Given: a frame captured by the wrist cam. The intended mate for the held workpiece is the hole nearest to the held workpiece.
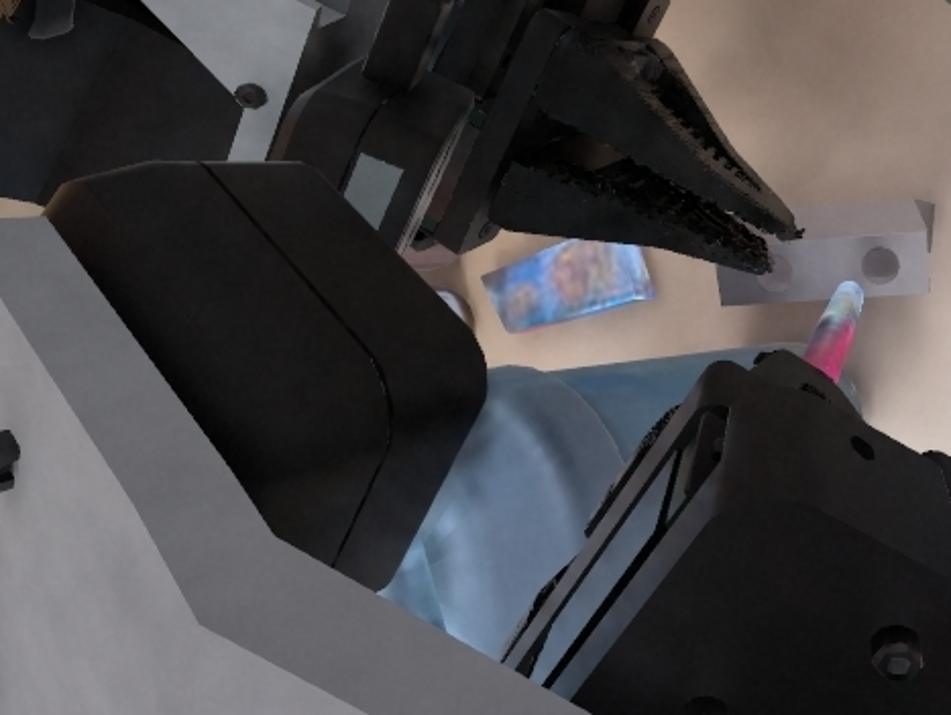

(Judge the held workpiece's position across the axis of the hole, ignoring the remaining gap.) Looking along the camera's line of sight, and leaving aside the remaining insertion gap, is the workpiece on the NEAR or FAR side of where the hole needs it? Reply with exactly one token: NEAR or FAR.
FAR

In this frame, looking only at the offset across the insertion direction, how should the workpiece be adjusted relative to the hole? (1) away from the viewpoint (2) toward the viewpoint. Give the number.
2

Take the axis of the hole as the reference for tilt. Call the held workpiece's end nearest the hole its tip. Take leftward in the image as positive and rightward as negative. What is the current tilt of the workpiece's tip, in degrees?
-8°

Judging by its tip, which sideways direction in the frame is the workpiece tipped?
Right

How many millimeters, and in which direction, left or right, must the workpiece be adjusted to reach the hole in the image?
11 mm, right

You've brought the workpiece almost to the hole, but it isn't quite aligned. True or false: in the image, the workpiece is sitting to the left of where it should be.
True

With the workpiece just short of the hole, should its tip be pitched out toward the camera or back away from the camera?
Out toward the camera

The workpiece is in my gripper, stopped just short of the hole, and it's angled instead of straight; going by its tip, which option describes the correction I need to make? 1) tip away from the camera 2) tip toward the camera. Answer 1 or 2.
2

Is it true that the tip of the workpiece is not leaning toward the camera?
Yes
